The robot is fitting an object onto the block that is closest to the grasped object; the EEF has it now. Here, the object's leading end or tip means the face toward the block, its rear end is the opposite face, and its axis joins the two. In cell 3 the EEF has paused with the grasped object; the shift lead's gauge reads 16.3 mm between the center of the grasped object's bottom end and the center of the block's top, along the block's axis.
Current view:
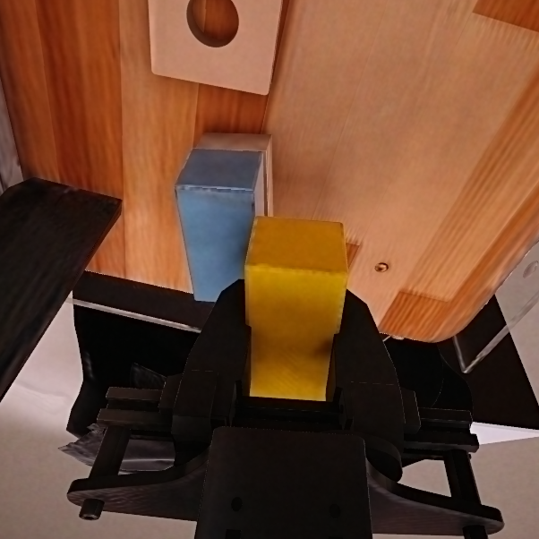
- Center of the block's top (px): [220, 253]
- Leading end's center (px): [294, 289]
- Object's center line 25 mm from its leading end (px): [290, 338]
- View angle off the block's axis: 43.4°
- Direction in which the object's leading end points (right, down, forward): [0.06, -0.56, 0.82]
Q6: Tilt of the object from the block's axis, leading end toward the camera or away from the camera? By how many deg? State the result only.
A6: Away, 7.9°
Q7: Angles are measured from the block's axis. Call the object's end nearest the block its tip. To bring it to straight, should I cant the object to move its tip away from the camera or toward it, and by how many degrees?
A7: Tip toward the camera, 7.9°
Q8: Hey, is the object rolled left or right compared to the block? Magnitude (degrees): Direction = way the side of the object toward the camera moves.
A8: Right, 0.8°
